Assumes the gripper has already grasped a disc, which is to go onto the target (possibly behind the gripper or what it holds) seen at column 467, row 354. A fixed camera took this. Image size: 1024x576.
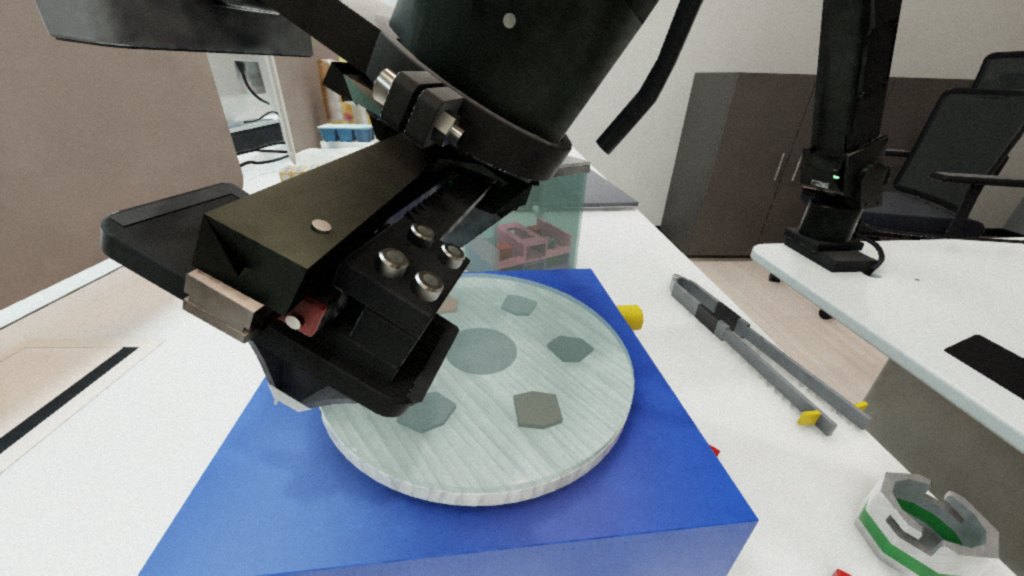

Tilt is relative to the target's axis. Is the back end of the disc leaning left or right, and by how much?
Right, 3°
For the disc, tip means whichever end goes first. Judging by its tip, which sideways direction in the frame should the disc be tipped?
Right
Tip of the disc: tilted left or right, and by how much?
Left by 3°
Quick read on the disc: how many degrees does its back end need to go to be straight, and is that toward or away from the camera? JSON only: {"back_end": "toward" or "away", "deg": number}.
{"back_end": "away", "deg": 2}
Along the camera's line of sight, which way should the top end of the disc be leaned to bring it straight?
Away from the camera
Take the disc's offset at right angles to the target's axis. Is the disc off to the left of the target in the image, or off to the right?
It's off to the right.
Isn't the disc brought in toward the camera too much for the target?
Yes
